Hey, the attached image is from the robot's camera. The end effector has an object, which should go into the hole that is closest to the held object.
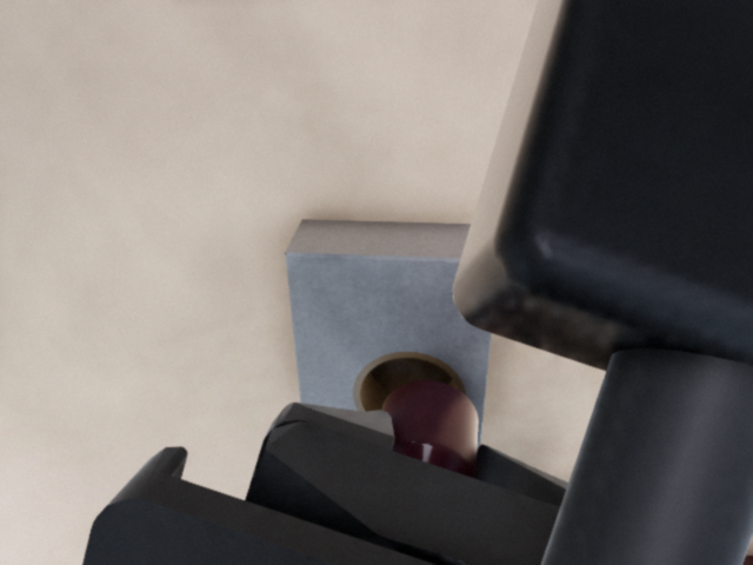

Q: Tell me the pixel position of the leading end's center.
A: (429, 418)

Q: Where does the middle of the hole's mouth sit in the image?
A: (409, 397)

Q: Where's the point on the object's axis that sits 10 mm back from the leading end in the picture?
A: (426, 440)

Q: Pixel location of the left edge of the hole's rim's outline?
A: (360, 394)

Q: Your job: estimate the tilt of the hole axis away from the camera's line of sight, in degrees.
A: 41

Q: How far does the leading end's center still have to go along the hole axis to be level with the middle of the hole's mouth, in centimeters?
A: 0.61 cm

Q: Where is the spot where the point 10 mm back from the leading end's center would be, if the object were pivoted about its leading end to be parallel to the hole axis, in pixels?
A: (428, 441)

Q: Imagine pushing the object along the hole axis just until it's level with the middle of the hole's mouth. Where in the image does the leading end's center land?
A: (429, 405)

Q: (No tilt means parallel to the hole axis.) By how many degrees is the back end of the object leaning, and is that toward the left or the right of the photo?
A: 4°, toward the left.

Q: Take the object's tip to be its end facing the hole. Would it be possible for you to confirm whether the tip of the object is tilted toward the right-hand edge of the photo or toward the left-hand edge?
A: It is tilted toward the right-hand edge.

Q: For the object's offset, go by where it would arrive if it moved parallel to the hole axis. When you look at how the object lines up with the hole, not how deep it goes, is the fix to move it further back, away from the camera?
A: No

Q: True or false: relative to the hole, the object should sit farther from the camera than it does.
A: False
